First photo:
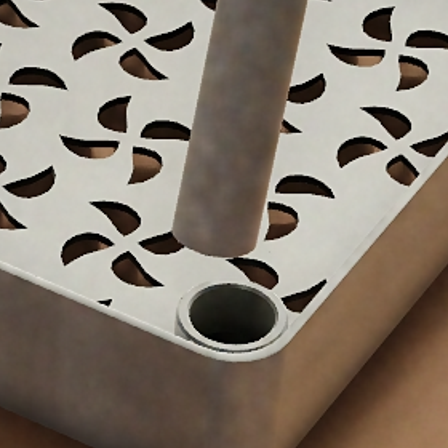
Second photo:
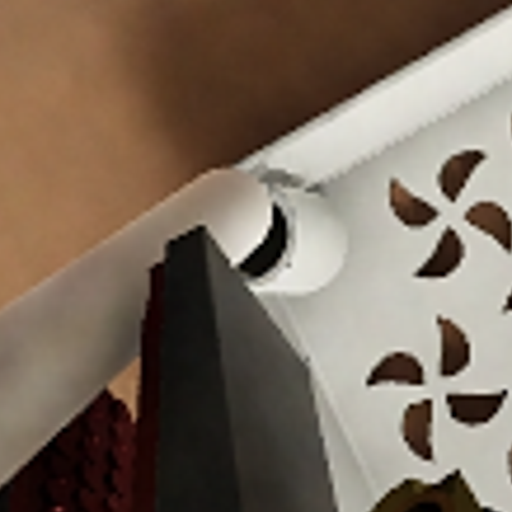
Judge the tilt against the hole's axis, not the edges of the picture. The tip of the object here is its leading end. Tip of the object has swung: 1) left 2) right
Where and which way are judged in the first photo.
1

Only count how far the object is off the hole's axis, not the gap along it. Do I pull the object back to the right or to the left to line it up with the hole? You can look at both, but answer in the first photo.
right

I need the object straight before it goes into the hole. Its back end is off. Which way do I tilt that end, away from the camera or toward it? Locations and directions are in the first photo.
Toward the camera.

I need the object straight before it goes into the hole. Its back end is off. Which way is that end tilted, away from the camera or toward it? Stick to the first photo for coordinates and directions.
Away from the camera.

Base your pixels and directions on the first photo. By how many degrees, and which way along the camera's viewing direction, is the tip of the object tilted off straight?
14° toward the camera
